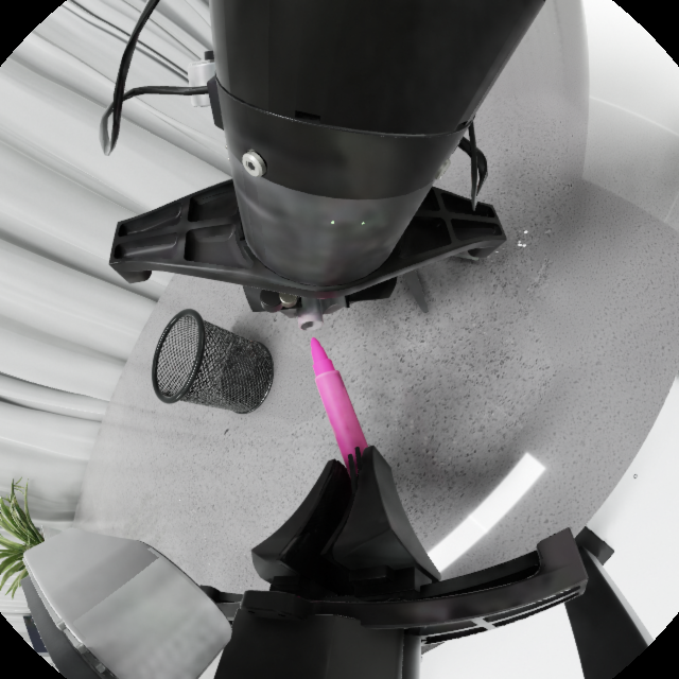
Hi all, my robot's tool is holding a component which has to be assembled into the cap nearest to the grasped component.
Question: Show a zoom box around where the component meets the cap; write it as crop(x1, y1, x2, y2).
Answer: crop(260, 290, 370, 400)
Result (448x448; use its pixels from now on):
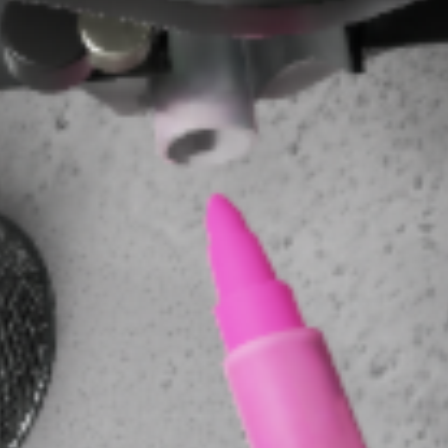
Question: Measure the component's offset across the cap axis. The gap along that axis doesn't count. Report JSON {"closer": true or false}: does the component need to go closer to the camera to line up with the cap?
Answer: {"closer": true}
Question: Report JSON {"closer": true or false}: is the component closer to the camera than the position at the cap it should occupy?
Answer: {"closer": false}
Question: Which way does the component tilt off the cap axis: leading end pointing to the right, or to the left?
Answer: left
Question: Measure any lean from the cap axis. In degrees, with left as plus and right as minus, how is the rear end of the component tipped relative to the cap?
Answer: -11°
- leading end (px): (214, 195)
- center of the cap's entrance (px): (207, 147)
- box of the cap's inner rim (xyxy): [165, 128, 249, 166]
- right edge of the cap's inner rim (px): (250, 142)
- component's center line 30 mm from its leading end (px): (281, 381)
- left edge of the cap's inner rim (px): (164, 153)
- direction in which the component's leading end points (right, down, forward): [-0.34, -0.87, 0.37]
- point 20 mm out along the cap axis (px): (225, 276)
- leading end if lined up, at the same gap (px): (212, 184)
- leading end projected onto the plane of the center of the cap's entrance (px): (209, 158)
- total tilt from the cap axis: 11 degrees
